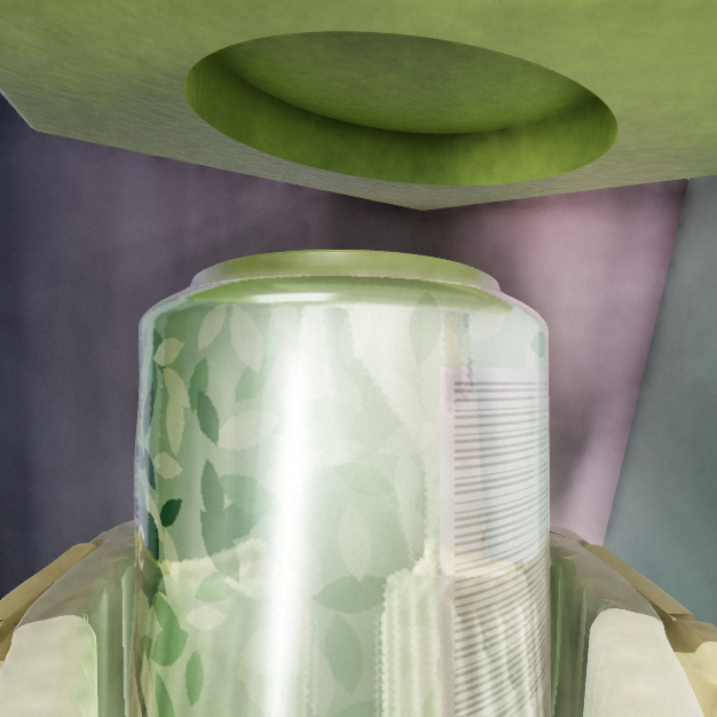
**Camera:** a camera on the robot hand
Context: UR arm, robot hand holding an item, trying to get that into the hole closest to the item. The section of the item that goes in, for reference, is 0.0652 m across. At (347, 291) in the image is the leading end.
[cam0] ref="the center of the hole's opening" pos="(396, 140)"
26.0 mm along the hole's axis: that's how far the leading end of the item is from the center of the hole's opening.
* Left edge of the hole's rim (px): (199, 116)
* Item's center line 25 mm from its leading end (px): (346, 433)
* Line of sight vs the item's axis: 78 deg
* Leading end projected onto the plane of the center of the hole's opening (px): (364, 131)
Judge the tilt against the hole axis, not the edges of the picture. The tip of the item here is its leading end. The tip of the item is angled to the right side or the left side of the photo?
It is angled to the left side.
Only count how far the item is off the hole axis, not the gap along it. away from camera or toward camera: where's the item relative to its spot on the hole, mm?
toward camera, 3 mm
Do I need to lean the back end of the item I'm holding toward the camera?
No.
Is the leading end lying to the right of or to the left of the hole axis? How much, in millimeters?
Left, 6 mm
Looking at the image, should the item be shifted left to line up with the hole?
No
